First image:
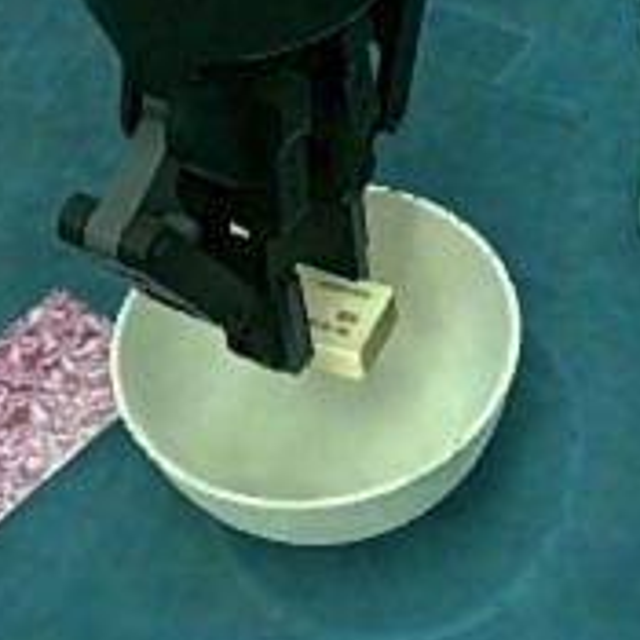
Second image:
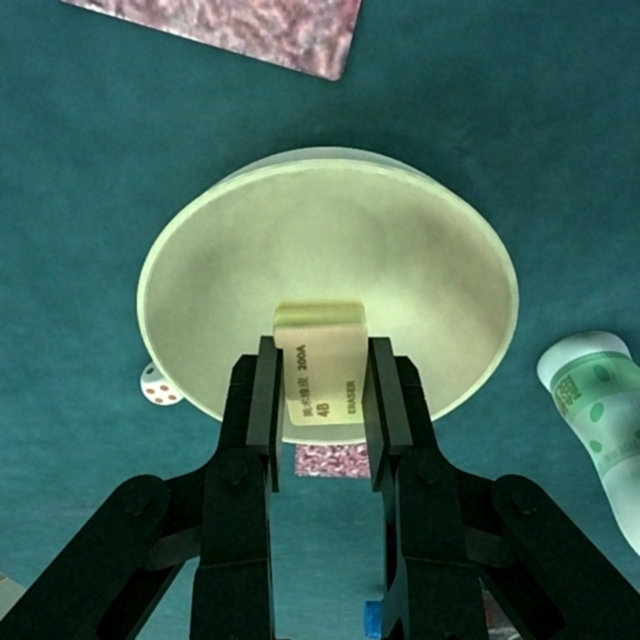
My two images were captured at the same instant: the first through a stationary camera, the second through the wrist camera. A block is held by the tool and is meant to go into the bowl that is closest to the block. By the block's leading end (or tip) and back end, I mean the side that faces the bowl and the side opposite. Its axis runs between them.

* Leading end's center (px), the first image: (313, 331)
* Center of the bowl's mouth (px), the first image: (312, 332)
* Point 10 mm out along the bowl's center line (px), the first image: (307, 310)
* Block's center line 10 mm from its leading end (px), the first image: (308, 308)
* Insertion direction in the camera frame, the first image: [0.15, 0.63, 0.76]
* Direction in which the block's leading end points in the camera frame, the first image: [0.16, 0.64, 0.75]
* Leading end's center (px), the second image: (324, 350)
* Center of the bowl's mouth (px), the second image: (326, 342)
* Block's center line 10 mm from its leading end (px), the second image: (324, 374)
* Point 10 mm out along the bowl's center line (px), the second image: (327, 366)
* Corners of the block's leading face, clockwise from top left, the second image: (274, 299), (363, 293), (365, 393), (292, 397)
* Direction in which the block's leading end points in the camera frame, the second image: [-0.01, -0.64, 0.77]
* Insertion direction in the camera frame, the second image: [0.00, -0.66, 0.75]
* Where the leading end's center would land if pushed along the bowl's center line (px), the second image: (324, 345)
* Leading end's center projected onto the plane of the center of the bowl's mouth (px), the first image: (314, 336)
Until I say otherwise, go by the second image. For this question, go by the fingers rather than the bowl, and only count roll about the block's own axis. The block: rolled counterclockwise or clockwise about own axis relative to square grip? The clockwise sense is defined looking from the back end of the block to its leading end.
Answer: Counterclockwise
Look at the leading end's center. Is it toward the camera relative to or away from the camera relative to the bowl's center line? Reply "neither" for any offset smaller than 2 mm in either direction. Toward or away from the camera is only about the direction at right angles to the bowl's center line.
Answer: neither
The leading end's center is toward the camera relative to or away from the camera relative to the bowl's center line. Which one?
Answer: Away
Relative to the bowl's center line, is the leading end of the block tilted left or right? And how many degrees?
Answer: Left, 1 deg
